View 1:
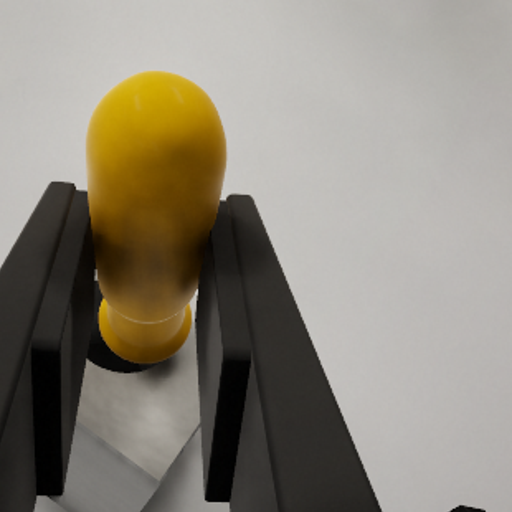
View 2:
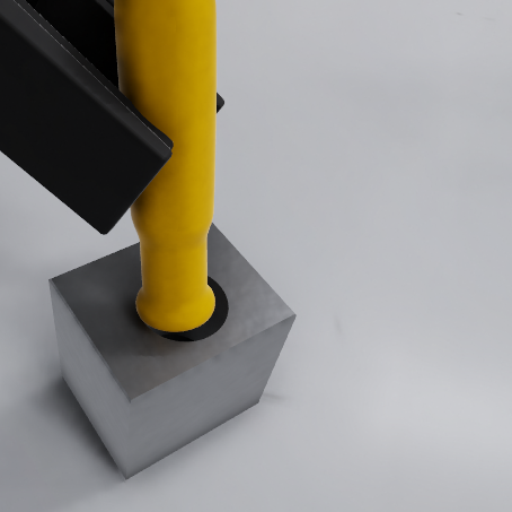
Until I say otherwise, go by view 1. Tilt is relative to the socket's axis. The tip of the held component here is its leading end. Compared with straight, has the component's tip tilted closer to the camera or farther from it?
Farther from the camera.
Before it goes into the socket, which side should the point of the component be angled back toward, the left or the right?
It should be angled back toward the left.
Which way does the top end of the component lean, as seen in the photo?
Left
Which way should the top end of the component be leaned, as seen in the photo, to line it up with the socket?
Right
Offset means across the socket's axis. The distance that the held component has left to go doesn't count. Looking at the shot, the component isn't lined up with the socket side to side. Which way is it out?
Right
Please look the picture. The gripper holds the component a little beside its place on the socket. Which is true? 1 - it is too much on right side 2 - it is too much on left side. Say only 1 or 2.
1
